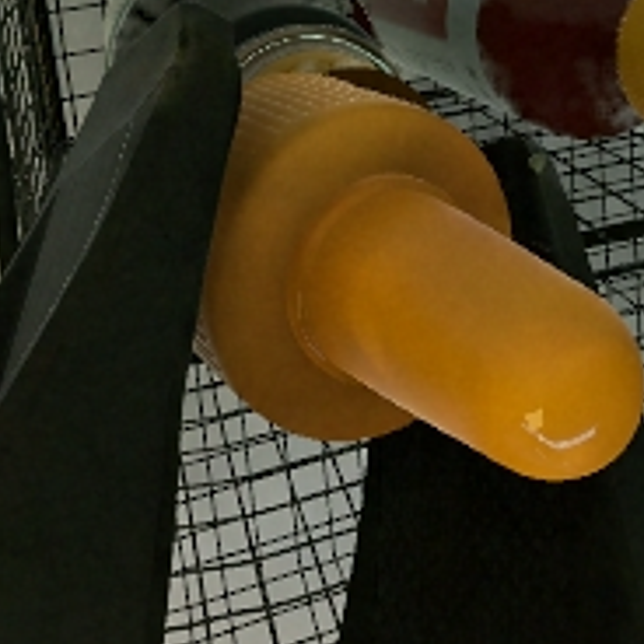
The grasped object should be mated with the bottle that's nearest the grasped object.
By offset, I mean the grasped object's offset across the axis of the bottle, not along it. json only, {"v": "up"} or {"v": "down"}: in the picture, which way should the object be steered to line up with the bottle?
{"v": "up"}

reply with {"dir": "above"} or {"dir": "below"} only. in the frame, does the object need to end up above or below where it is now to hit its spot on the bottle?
{"dir": "above"}

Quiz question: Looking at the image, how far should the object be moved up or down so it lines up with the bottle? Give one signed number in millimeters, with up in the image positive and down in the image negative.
+2 mm

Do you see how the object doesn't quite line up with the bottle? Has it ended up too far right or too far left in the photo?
It's ended up too far left.

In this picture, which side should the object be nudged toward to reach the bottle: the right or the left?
It should be nudged toward the right.

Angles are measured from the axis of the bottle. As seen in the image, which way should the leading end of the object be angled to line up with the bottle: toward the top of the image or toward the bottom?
top

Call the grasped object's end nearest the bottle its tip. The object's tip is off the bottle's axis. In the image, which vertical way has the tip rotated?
Down

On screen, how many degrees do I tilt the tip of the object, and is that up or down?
4°, up

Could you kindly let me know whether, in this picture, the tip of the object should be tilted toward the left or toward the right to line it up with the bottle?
The tip should be tilted toward the right.
